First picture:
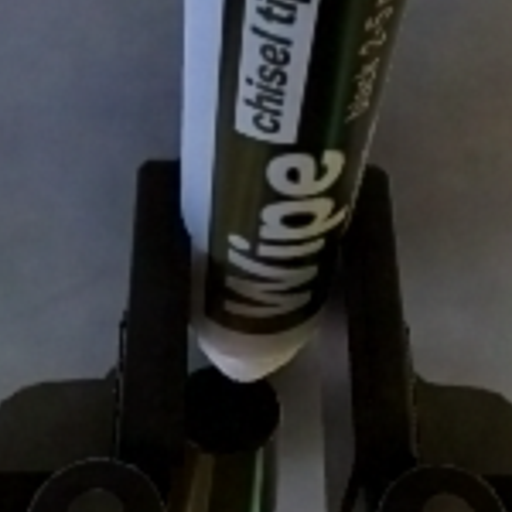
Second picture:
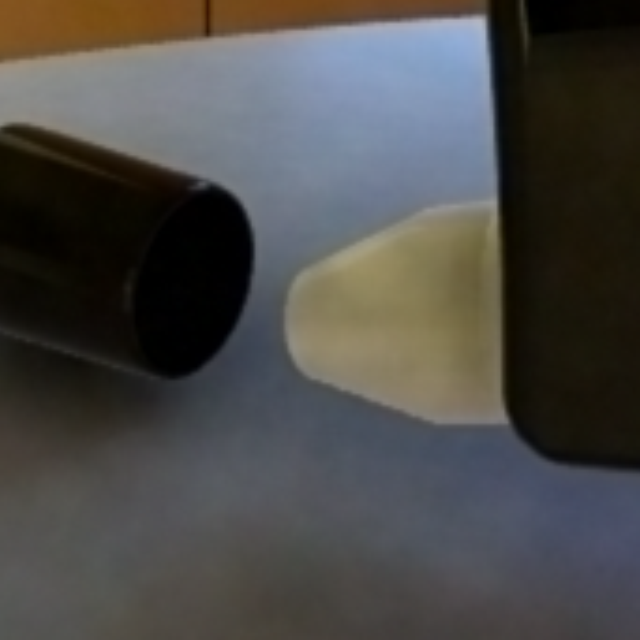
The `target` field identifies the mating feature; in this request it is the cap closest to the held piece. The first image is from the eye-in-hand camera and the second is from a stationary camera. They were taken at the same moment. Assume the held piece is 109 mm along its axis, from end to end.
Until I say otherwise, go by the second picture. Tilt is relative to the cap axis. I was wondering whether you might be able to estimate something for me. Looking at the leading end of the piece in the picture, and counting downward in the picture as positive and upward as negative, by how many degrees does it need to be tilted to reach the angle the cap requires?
-16°
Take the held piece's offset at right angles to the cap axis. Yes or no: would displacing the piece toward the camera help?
No
